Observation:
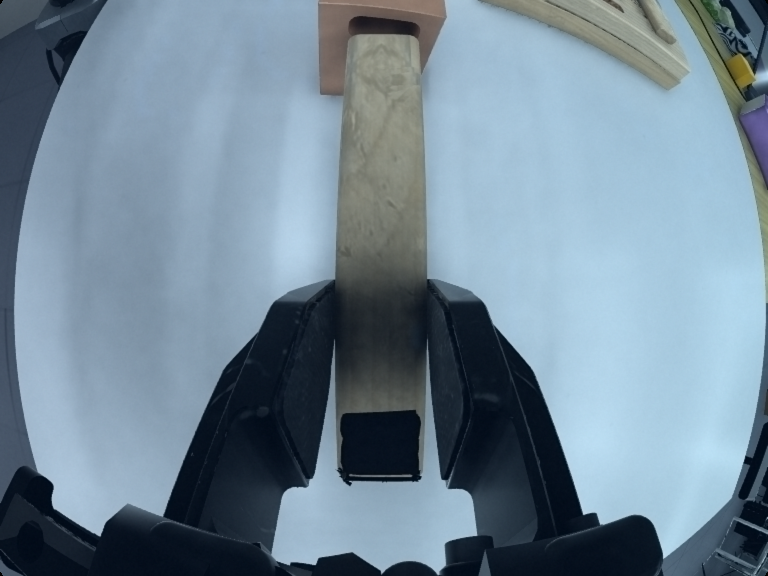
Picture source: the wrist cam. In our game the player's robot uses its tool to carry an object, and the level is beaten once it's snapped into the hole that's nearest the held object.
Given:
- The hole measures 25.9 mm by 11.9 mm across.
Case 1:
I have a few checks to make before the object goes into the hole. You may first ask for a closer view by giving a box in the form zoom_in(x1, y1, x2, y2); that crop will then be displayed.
zoom_in(290, 0, 590, 300)
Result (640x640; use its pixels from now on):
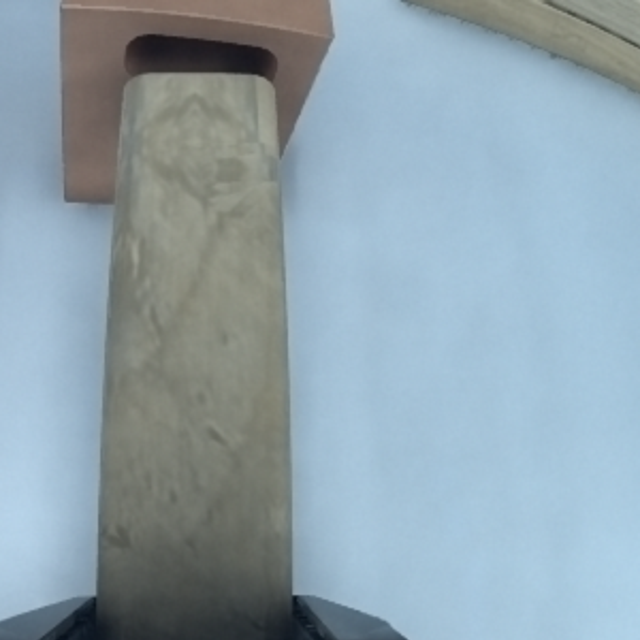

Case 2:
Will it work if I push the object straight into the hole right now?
Not yet. Turn the object 8.0° clockwise, as seen from its tail end. Then push it straight in.

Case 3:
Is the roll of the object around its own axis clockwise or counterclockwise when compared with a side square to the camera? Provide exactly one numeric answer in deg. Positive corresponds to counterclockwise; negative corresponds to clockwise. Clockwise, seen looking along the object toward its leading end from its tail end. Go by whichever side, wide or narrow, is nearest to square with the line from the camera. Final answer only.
0.1
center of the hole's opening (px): x=200, y=63
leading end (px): x=199, y=91
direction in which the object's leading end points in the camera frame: [0.01, -1.00, 0.05]
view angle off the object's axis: 44.2°
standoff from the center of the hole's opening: 7.7 mm
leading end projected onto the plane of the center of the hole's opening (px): x=200, y=62
